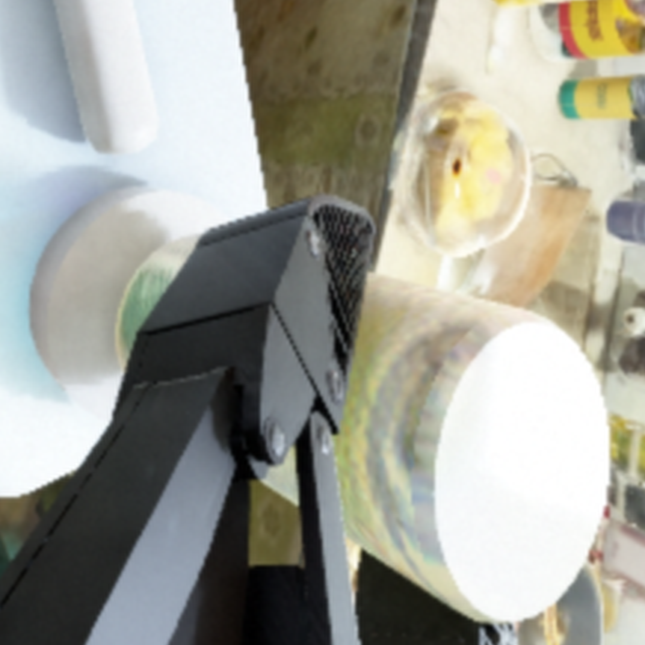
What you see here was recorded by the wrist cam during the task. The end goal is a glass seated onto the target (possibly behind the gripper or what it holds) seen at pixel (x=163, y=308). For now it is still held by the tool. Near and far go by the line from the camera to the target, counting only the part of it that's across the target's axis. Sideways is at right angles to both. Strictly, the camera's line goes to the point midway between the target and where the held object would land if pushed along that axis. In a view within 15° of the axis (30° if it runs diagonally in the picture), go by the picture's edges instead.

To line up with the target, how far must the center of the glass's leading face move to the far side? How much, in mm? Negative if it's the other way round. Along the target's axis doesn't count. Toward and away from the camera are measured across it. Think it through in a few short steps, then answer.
Leading end at (200, 324), target at (163, 308)
Gap along the axis ≈ 25.7 mm
Pushed straight on, it lands at (168, 307)
Its miss has a component of 4.3 px to the far side
Scale that way ≈ 2.07 px/mm
Offset = 4.3 / 2.07 = 2.1 mm
Answer: -2.1
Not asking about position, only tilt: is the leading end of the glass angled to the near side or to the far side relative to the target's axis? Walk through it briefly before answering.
Leading end at (200, 324)
50 mm back along its center line: (279, 358)
If it were straight, that would be at (286, 370)
The difference has a component of 10.3 px to the near side
At about 2.5 px/mm, that's 10.3 / 2.5 = 4.1 mm
Its tail end leans asin(4.1 / 50) = 5° that way, so its leading end points to the far side
Answer: far side
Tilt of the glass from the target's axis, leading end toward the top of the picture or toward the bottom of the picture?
down
